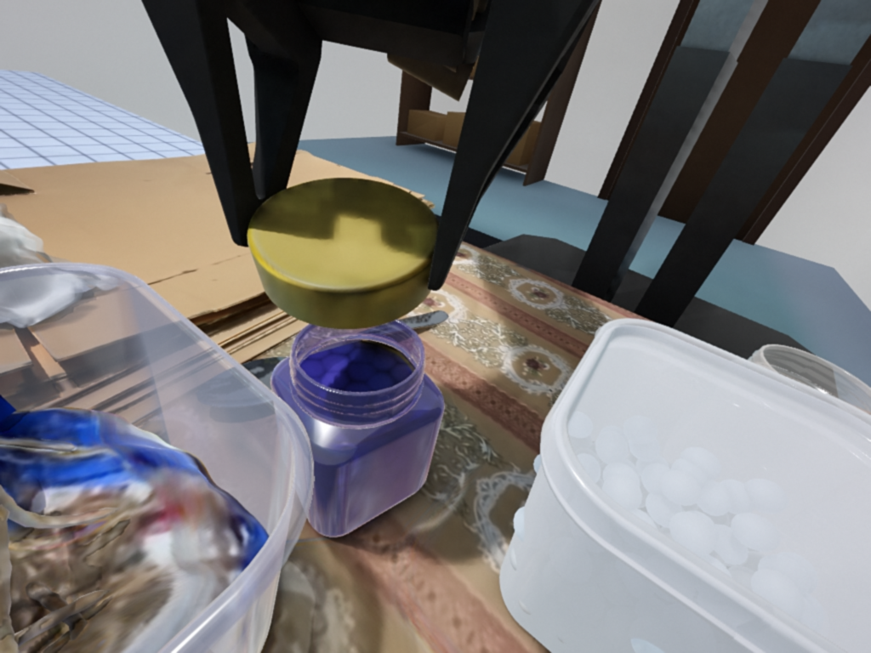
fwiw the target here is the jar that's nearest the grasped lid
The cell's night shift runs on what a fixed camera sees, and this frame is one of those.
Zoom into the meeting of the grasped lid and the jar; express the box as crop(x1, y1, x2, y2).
crop(210, 130, 540, 460)
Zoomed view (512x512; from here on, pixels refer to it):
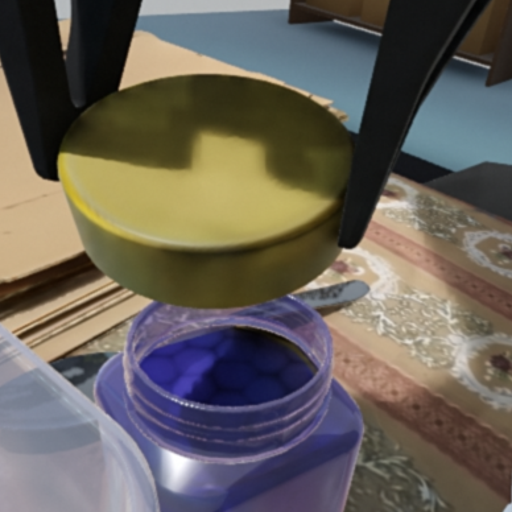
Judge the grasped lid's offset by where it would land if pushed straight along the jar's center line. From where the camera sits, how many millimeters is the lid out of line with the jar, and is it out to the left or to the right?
4.1 mm, to the left
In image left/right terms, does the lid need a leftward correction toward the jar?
No
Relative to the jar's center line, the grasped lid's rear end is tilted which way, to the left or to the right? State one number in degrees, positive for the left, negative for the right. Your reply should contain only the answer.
4
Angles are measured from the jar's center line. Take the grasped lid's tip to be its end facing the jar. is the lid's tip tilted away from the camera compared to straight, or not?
yes
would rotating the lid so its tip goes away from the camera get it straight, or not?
no
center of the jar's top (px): [233, 336]
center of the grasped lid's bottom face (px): [220, 207]
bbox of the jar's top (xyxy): [126, 279, 332, 411]
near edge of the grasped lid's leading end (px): [218, 310]
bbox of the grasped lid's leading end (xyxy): [78, 131, 350, 310]
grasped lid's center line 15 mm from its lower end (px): [215, 148]
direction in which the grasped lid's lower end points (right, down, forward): [-0.12, 0.63, 0.77]
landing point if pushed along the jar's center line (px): [217, 336]
